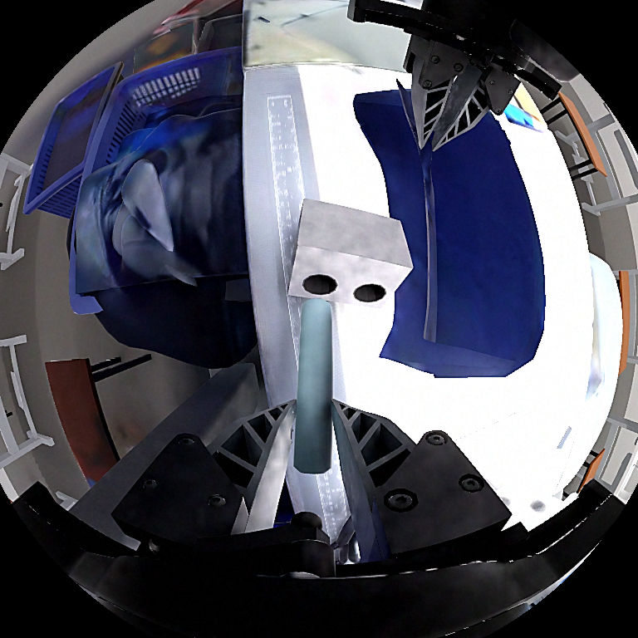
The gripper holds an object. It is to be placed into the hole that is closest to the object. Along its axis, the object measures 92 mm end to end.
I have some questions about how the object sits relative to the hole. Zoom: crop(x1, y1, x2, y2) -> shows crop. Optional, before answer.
crop(240, 250, 400, 410)
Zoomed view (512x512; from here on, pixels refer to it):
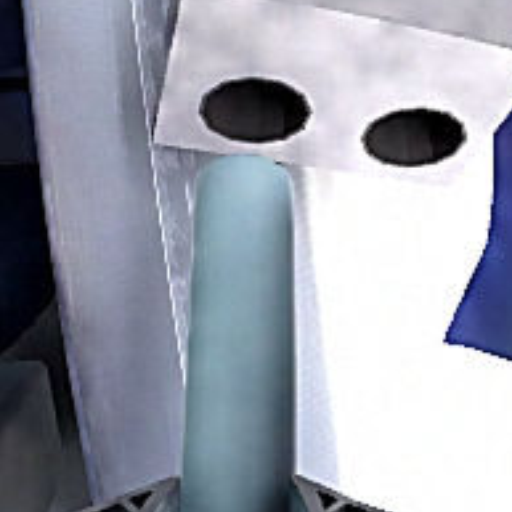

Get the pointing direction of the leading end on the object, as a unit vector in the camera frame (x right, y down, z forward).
[0.02, -0.87, 0.50]

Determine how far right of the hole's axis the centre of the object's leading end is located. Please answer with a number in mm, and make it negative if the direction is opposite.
-1.5

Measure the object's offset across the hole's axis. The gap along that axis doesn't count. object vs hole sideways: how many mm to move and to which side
1.5 mm, right

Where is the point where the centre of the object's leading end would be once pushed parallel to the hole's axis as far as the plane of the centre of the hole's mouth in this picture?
(246, 116)

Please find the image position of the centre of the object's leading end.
(244, 170)

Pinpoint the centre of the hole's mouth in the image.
(255, 112)
